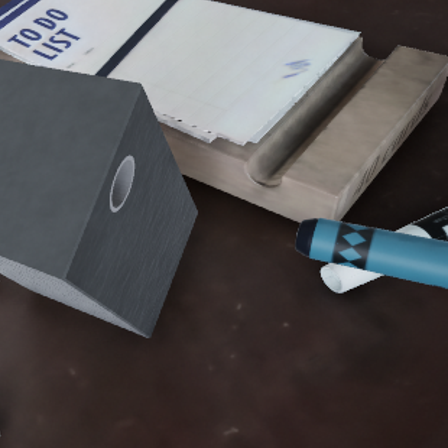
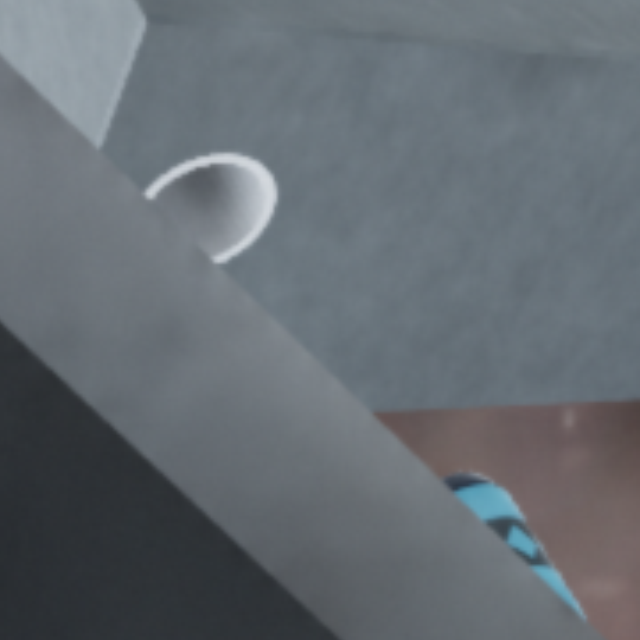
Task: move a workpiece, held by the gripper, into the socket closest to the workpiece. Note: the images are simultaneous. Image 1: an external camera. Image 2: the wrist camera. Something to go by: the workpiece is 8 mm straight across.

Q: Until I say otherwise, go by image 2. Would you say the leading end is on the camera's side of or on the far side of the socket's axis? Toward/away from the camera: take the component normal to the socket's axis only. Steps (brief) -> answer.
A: Image 2: leading end at [447, 495], socket at [203, 214]
Image 1: leading end at [296, 234], socket at [122, 184]
Let g be the gap along the axis, d the offset away from image 2's camera, and s the offset to the right in image 2
s ≈ 5.7 mm
In image 2 it looks 27.0 mm out along the axis: 0.75 g + 0.66 d - 0.01 s = 27.0
In image 1 it looks 0.7 mm across the axis (down is positive): 0.89 d - 0.45 s = 0.7
Solving: g = 32.8 mm, d = 3.7 mm
=> Far side
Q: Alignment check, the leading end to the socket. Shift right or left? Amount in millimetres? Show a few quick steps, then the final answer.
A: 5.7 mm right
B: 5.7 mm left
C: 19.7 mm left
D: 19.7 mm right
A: Leading end at [447, 495], socket at [203, 214]
Gap along the axis ≈ 32.7 mm
Pushed straight in, it lands at [278, 206]
Its miss has a component of 68.9 px right
Scale that way ≈ 12.18 px/mm
Offset = 68.9 / 12.18 = 5.7 mm
=> B
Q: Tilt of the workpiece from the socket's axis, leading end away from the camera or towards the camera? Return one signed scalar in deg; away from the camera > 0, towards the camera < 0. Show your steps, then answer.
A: If it were straight, the workpiece would be seen about 58° from end-on
It's seen about 54° from end-on
Its tail end leans 58 - 54 = 4° towards the camera, so its leading end points away from the camera
=> 4
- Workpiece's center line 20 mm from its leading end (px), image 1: [429, 261]
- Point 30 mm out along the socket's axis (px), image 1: [278, 226]
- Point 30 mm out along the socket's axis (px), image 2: [355, 483]
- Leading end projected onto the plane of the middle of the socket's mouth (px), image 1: [130, 189]
